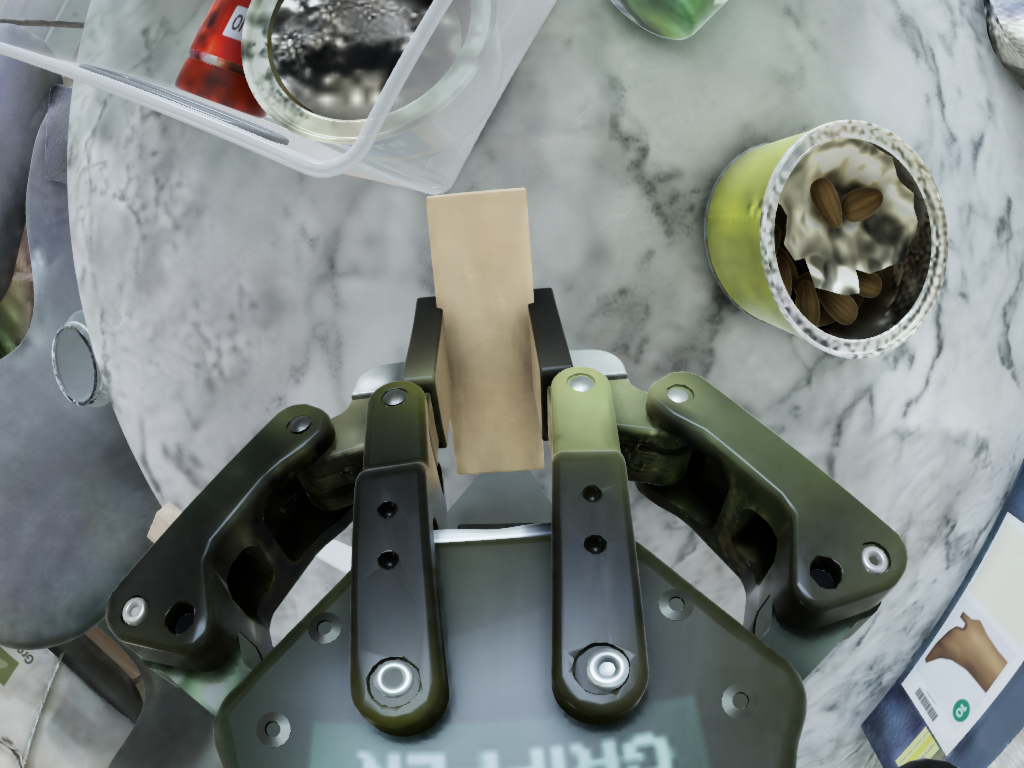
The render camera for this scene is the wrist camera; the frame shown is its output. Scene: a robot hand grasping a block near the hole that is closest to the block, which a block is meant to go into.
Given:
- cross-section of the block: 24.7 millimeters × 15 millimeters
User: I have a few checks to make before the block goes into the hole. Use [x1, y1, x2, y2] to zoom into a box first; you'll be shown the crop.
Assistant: [300, 130, 800, 630]
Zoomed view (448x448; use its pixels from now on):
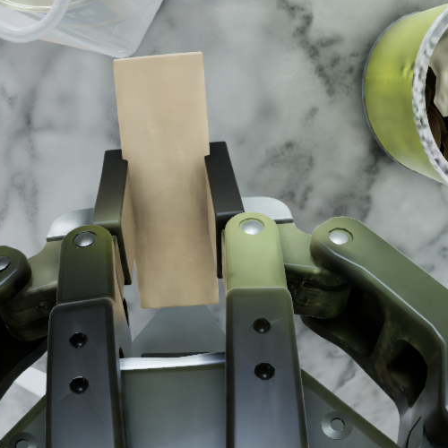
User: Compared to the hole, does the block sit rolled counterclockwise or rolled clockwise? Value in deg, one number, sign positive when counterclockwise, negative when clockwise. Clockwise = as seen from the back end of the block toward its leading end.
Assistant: 3
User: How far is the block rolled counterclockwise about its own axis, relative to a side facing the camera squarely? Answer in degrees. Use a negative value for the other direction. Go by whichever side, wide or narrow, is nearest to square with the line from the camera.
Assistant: -3
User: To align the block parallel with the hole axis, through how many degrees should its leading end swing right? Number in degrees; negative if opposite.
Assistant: -1
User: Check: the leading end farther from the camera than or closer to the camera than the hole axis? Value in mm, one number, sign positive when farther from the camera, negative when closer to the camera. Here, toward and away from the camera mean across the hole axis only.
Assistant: -0.3
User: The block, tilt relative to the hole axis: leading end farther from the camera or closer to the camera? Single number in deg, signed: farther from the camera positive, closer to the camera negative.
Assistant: 3
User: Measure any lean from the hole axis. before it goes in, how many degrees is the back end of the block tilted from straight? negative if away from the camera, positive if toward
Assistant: +3°
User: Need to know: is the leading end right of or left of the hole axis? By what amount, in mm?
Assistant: Right, 2.7 mm
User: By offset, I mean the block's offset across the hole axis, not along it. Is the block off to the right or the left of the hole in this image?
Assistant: The right
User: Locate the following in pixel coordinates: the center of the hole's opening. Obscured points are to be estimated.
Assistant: (177, 365)
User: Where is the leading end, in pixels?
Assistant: (180, 296)
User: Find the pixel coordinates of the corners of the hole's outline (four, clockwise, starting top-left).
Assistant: (141, 353), (216, 351), (216, 379), (135, 380)
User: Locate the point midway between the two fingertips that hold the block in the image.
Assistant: (168, 173)
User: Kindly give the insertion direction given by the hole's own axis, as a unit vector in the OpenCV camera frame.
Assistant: [0.05, 0.96, 0.28]
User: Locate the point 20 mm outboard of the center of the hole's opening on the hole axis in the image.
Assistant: (173, 315)
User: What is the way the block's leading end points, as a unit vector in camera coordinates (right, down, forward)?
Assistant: [0.07, 0.94, 0.33]
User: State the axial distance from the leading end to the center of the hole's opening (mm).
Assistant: 27.0 mm
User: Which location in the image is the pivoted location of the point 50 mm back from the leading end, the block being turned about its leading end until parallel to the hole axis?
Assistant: (169, 142)
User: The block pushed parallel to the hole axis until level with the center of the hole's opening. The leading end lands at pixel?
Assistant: (184, 365)
